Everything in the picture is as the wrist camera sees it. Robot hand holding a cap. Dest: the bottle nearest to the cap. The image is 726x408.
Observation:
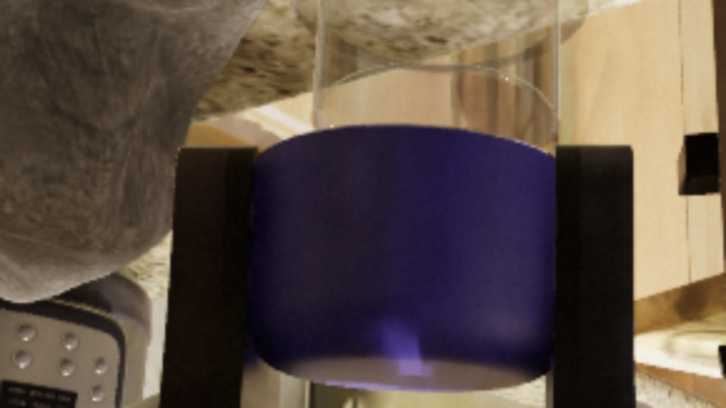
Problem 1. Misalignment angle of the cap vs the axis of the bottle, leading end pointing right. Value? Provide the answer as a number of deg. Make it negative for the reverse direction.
1
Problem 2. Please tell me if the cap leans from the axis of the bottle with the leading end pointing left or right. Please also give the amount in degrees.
right, 1 degree
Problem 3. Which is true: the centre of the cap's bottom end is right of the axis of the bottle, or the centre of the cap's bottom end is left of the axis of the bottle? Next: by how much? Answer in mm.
left, 1.9 mm
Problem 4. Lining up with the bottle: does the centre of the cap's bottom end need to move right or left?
right
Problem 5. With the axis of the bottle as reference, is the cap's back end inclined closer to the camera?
no
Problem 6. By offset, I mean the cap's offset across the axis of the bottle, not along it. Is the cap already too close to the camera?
Yes
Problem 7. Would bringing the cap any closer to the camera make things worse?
Yes
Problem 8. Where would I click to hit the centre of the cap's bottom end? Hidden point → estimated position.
(413, 174)
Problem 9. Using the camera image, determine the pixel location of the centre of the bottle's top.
(434, 125)
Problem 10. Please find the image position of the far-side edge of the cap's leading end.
(413, 215)
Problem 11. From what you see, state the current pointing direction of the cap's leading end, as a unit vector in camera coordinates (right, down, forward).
[0.04, -0.97, 0.26]
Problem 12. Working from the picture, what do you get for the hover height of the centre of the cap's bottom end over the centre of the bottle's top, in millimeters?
6.3 mm
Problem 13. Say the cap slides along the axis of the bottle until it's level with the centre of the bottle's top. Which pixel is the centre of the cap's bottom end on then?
(416, 115)
